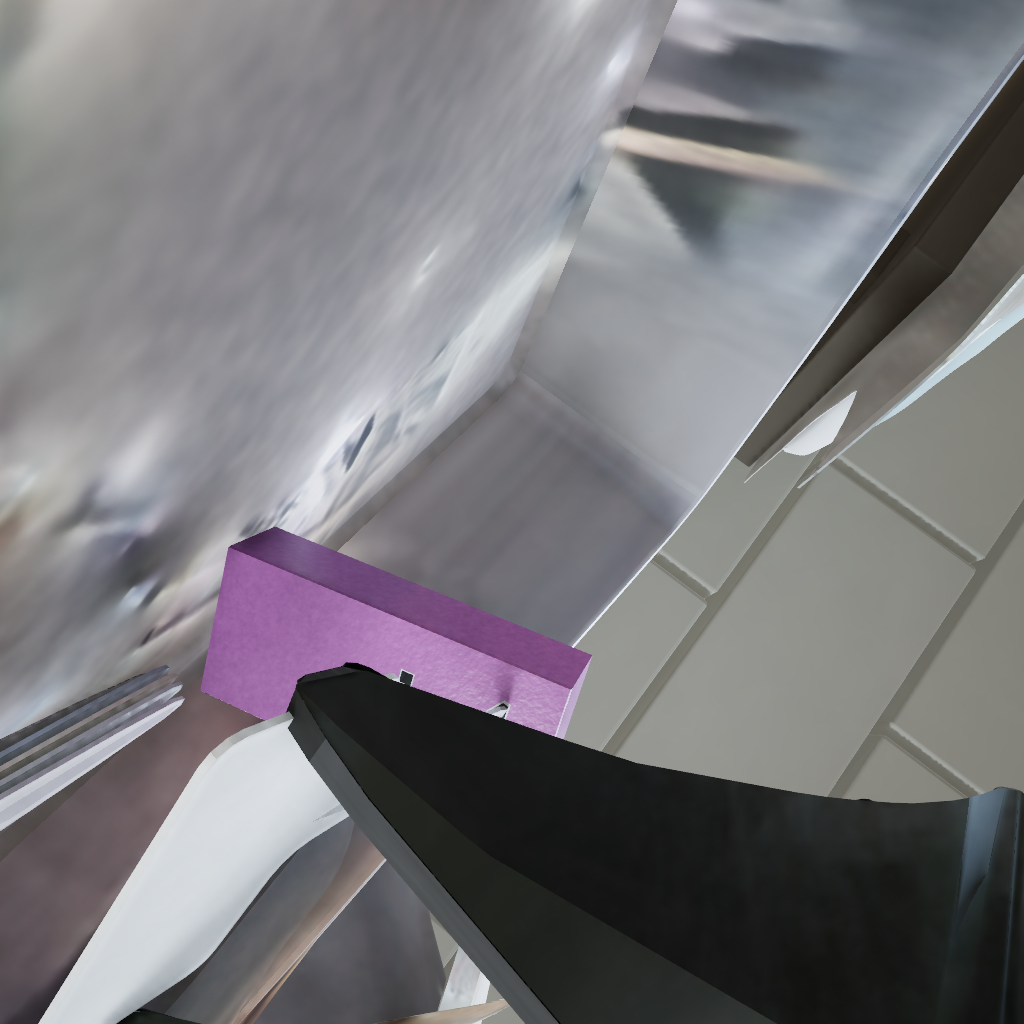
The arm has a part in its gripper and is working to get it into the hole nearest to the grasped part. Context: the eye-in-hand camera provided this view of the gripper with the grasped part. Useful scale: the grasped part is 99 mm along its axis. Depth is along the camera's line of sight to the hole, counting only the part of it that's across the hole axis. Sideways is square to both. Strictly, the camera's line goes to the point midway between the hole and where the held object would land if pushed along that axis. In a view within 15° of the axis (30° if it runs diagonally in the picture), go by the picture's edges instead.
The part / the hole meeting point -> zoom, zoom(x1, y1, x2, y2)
zoom(460, 640, 560, 740)
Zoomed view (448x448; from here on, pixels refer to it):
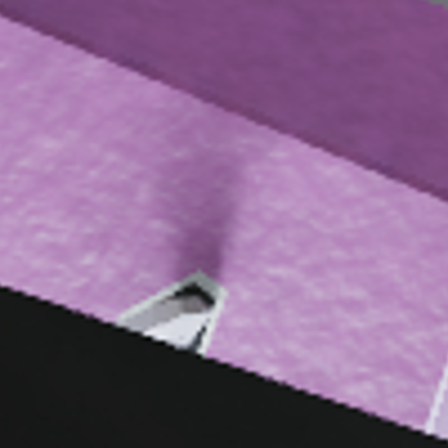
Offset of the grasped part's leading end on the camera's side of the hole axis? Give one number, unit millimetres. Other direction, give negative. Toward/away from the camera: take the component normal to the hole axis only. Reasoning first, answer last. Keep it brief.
Leading end at (194, 319), hole at (158, 344)
Gap along the axis ≈ 0.4 mm
Pushed straight in, it lands at (196, 315)
Its miss has a component of 45.8 px nearer to the camera
Scale that way ≈ 18.63 px/mm
Offset = 45.8 / 18.63 = 2.5 mm
Answer: 2.5
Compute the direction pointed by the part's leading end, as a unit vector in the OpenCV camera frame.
[0.45, -0.06, 0.89]
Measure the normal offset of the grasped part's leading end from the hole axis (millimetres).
2.5 mm
